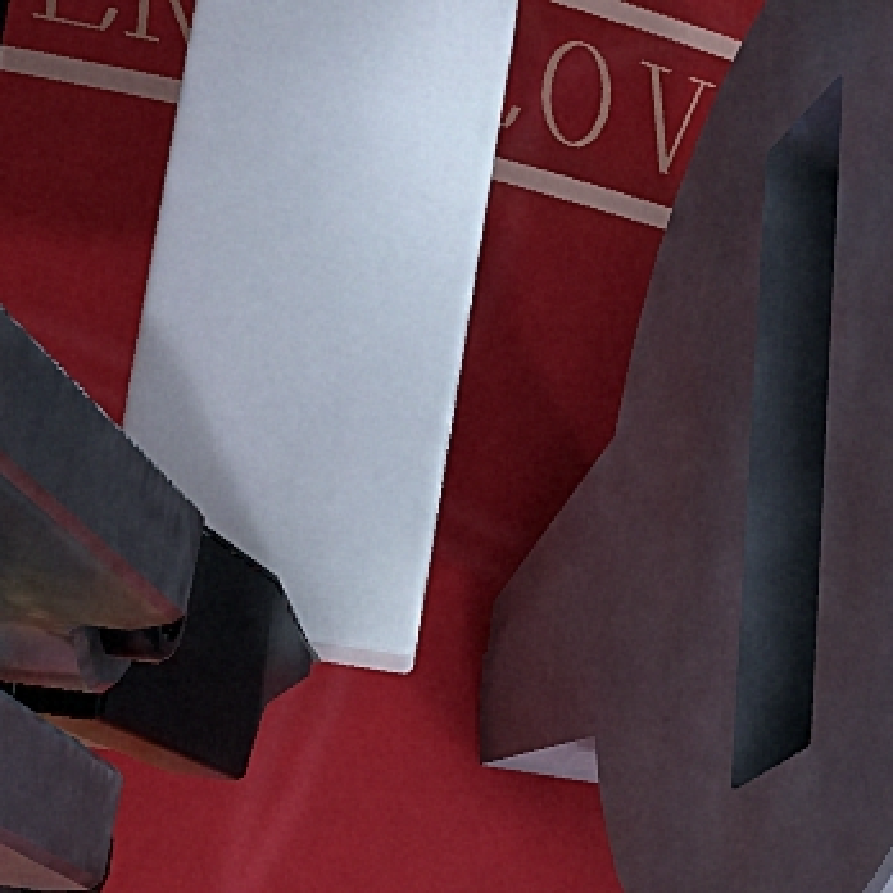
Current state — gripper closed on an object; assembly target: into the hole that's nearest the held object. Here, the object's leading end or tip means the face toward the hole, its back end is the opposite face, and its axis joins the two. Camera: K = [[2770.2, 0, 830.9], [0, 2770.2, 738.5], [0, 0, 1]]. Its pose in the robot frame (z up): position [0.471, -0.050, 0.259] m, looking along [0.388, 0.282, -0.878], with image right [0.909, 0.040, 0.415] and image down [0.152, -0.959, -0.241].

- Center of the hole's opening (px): (787,430)
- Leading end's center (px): (465,336)
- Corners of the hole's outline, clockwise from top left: (843,70), (810,747), (730,792), (766,152)
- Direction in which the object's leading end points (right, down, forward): [0.98, 0.16, 0.14]

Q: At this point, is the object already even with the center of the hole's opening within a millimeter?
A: No
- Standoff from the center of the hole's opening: 25 mm
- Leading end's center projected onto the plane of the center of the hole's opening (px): (774,403)

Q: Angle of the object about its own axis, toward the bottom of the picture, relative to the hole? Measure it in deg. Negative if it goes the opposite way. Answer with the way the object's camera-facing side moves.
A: 11

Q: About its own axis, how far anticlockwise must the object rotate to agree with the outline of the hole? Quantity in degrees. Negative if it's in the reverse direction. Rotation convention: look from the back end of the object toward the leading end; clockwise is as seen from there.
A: 11

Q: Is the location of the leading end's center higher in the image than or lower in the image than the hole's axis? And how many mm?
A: Higher, 2 mm

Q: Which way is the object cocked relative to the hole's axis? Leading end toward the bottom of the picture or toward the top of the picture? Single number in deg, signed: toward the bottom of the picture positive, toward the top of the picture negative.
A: -2

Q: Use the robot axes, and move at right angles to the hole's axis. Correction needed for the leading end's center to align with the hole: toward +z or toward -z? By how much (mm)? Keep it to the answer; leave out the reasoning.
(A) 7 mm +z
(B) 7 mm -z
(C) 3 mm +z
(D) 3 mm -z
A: C

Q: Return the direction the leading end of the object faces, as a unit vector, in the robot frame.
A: [0.97, -0.07, 0.24]

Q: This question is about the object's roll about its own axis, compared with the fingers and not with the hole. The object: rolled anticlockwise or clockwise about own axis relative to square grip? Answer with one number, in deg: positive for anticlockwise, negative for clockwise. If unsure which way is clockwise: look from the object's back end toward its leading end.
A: 0

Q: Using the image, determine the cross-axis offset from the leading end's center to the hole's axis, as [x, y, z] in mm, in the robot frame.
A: [0.0, -3.2, 2.8]

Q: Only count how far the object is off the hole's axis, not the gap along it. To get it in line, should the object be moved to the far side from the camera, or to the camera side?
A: To the camera side, 4 mm.

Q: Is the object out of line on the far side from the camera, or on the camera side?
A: On the far side from the camera, 4 mm.

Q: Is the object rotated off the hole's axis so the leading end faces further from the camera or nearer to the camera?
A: Nearer
